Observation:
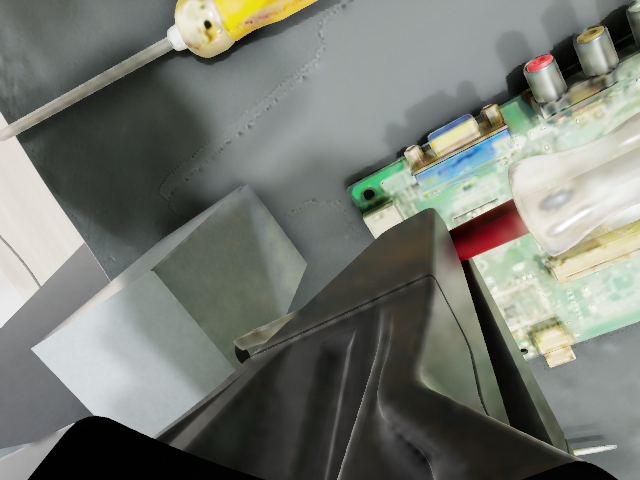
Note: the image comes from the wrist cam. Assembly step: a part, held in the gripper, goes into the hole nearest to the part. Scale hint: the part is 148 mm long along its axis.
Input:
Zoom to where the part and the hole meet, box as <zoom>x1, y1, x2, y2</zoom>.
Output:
<zoom>170, 290, 320, 440</zoom>
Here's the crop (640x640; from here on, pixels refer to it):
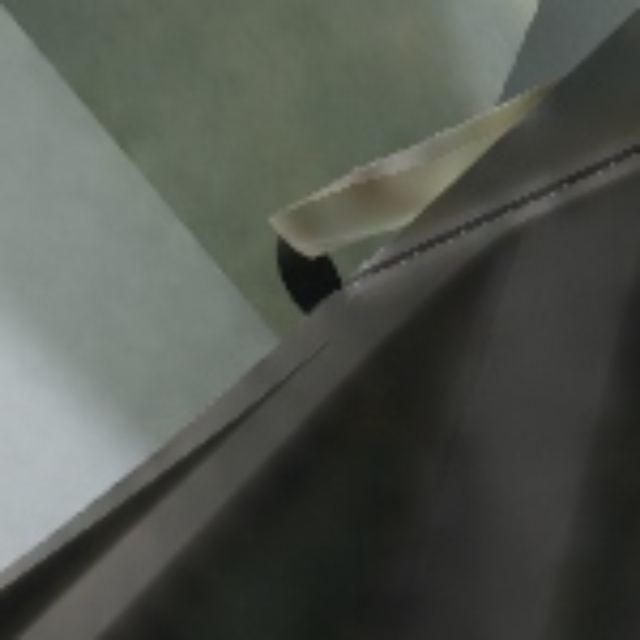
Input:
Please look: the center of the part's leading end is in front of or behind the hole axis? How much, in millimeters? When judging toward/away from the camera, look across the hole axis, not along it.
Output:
In front, 9.2 mm
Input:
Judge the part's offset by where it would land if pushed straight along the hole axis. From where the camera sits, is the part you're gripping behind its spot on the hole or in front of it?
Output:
In front
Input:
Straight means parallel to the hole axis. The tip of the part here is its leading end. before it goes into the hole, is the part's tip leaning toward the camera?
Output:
no
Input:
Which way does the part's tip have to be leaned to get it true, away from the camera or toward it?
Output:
Toward
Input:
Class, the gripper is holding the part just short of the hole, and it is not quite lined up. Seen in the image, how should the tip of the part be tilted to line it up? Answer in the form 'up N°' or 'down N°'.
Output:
down 3°
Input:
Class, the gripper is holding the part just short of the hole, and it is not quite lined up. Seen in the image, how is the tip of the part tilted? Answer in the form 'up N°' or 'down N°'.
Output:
up 3°
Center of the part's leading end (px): (289, 238)
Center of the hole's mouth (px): (310, 276)
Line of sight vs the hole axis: 56°
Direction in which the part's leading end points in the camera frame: [-0.75, 0.41, 0.52]
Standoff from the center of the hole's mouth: 6.0 mm
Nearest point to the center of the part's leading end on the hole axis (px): (392, 233)
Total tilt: 12°
